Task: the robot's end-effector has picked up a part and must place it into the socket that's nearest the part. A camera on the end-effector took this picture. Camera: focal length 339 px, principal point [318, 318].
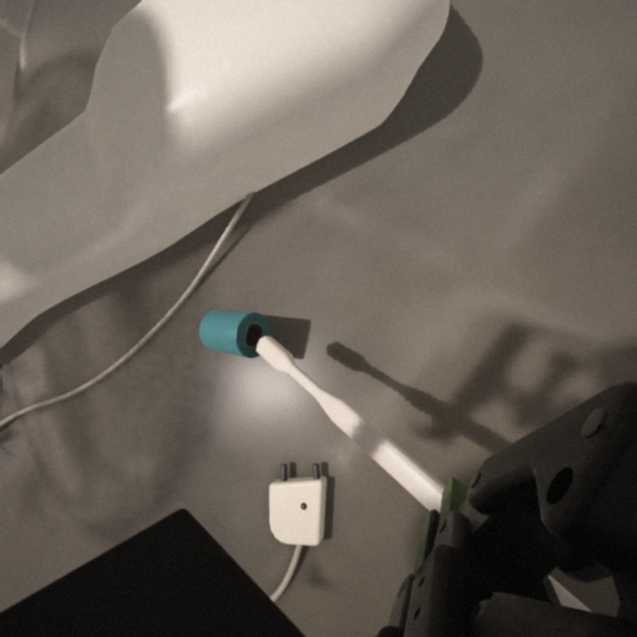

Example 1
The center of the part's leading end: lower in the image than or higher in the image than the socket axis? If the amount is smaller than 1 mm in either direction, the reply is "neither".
lower

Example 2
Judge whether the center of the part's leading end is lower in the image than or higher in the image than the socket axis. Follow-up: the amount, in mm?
lower, 3.1 mm

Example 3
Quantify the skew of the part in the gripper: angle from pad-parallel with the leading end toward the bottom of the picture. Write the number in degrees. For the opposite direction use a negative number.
-1

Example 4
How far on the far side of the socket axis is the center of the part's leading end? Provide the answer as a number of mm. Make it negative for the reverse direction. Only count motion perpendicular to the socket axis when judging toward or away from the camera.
-7.6

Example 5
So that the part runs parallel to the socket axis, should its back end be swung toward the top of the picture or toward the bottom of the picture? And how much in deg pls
up, 24 degrees

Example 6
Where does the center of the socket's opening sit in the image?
[254, 335]

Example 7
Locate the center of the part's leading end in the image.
[260, 341]

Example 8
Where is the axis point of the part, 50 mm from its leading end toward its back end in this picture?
[313, 387]

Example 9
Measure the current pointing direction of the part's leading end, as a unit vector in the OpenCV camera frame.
[-0.66, -0.46, 0.59]

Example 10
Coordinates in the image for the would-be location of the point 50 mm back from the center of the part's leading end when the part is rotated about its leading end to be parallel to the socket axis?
[324, 352]

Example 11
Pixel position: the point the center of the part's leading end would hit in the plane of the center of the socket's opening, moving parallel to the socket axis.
[244, 338]
